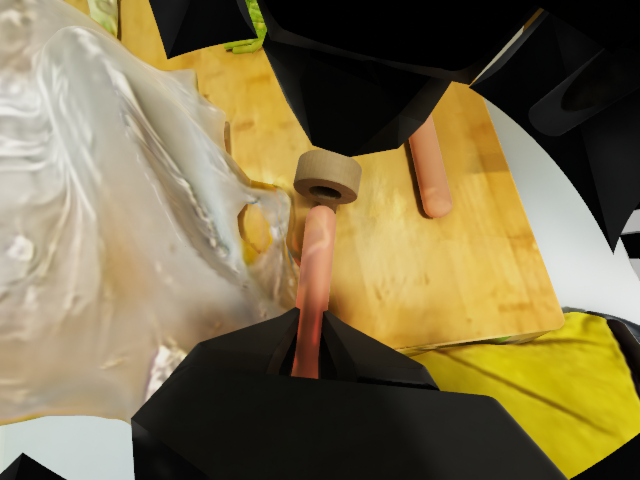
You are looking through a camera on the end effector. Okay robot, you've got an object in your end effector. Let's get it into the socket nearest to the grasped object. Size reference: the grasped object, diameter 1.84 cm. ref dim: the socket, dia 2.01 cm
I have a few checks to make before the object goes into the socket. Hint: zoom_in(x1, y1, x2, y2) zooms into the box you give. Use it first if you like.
zoom_in(240, 130, 430, 320)
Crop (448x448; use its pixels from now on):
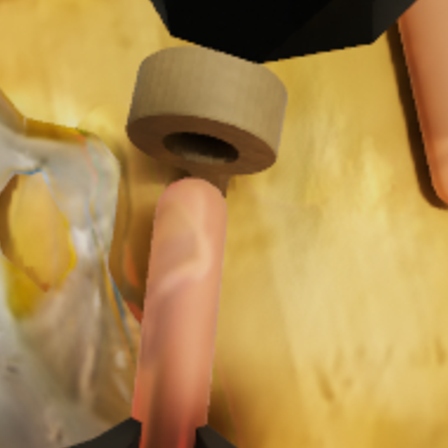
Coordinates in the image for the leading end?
(195, 178)
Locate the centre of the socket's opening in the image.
(200, 149)
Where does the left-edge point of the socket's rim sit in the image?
(161, 141)
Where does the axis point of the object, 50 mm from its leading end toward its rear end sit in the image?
(174, 373)
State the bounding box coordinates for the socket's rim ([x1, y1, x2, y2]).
[162, 131, 239, 163]
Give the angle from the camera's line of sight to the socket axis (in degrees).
70°
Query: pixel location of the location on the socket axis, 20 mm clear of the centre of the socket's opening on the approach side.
(185, 224)
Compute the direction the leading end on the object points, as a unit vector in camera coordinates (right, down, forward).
[0.11, -0.99, 0.10]
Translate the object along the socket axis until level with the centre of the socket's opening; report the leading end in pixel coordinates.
(200, 153)
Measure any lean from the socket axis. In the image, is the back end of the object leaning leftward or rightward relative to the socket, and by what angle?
Rightward, 5°
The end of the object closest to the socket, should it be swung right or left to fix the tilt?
It should be swung right.
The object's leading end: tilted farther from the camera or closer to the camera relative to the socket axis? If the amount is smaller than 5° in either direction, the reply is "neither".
neither
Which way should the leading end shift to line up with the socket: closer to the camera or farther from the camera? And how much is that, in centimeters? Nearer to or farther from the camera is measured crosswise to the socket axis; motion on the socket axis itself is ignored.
Closer, 0.3 cm
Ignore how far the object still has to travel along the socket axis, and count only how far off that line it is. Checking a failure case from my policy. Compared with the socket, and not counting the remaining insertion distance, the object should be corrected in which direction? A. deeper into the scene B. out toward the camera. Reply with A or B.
B
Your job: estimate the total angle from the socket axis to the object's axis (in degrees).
5°
